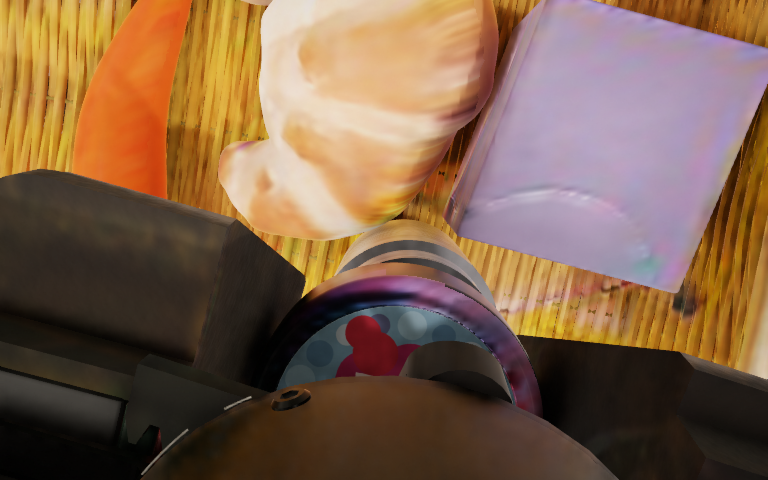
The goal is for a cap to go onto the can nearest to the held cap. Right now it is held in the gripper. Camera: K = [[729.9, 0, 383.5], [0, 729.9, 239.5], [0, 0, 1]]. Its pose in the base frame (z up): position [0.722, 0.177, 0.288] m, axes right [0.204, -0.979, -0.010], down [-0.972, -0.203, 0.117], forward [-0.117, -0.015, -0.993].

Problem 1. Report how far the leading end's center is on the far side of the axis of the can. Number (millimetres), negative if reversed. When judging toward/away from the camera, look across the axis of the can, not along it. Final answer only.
1.0
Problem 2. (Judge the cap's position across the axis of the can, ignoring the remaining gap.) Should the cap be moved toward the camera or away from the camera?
toward the camera
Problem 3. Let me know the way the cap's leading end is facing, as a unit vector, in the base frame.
[-0.02, 0.00, -1.00]
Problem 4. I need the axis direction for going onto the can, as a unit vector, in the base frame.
[0.00, 0.00, -1.00]
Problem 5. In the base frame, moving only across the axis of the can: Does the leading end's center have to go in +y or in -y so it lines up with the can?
-y
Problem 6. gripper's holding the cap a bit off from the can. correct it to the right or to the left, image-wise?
to the right
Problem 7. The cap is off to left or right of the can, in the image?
Left
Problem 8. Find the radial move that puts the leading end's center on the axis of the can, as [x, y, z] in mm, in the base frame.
[1.9, -3.4, 0.0]
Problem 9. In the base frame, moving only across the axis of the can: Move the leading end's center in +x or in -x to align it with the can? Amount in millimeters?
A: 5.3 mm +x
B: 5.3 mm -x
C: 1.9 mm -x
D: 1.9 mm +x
D
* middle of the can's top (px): (409, 344)
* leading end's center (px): (393, 394)
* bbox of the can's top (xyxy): [322, 258, 496, 428]
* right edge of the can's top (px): (498, 340)
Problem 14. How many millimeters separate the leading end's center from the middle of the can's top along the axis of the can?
Can't tell exactly from nearly end-on: probably 25 to 43 mm. A look from the side would help.
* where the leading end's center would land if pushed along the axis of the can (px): (393, 349)
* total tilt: 1 degree
